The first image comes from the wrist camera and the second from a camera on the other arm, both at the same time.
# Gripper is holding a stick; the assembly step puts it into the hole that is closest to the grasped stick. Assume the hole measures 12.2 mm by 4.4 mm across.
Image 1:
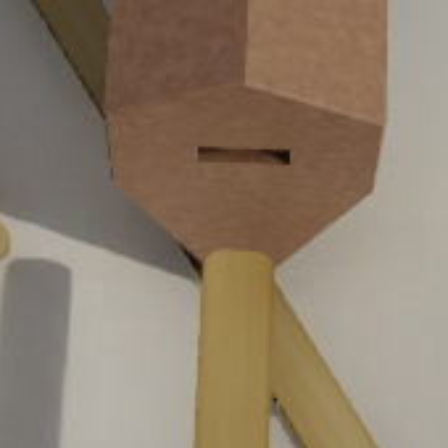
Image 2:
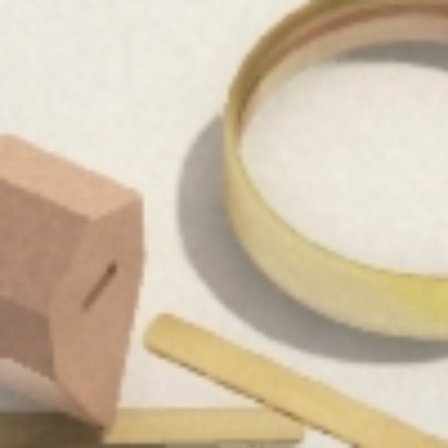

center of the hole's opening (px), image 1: x=243, y=156
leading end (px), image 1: x=239, y=253
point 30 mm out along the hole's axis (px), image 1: x=234, y=373
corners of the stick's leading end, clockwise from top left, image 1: x=205, y=248, x=273, y=252, x=272, y=257, x=205, y=253
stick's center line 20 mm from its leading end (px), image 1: x=233, y=398
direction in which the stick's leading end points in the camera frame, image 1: [0.06, -0.93, 0.37]
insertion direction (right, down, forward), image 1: [0.06, -0.93, 0.37]
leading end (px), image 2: x=149, y=327
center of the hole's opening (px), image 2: x=99, y=287
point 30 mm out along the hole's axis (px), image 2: x=228, y=347
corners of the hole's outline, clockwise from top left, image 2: x=114, y=259, x=115, y=274, x=83, y=316, x=82, y=302
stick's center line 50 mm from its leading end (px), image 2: x=368, y=430
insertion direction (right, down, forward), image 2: [-0.85, -0.45, 0.27]
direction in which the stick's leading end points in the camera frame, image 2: [-0.85, -0.45, 0.27]
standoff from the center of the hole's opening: 11.5 mm
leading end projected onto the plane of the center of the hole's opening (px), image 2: x=100, y=304
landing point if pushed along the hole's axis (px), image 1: x=242, y=173

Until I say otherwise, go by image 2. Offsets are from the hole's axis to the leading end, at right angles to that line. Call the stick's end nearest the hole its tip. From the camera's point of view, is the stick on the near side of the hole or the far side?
The far side.

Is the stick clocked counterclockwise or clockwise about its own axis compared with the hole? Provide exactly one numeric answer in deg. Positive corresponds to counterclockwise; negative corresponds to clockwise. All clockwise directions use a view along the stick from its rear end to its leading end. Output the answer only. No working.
-2.0

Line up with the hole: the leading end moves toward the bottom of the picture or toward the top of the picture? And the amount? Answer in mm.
up, 2.9 mm

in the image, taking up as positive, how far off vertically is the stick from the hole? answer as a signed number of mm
-2.9 mm

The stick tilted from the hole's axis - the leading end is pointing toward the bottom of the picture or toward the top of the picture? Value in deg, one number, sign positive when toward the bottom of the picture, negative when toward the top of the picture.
-0.1
